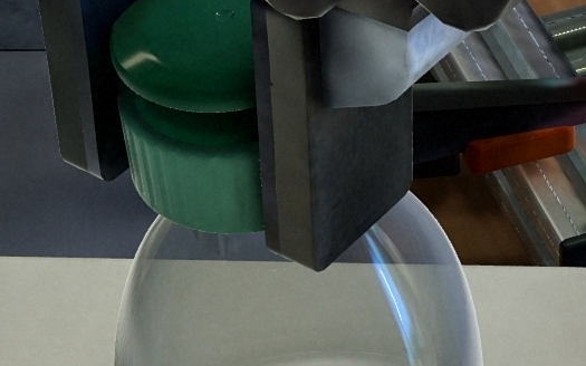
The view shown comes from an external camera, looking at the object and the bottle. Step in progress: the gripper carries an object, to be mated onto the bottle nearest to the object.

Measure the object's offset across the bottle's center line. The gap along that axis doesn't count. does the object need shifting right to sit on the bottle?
yes
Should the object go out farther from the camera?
Yes
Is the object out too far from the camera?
No
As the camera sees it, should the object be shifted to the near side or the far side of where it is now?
the far side
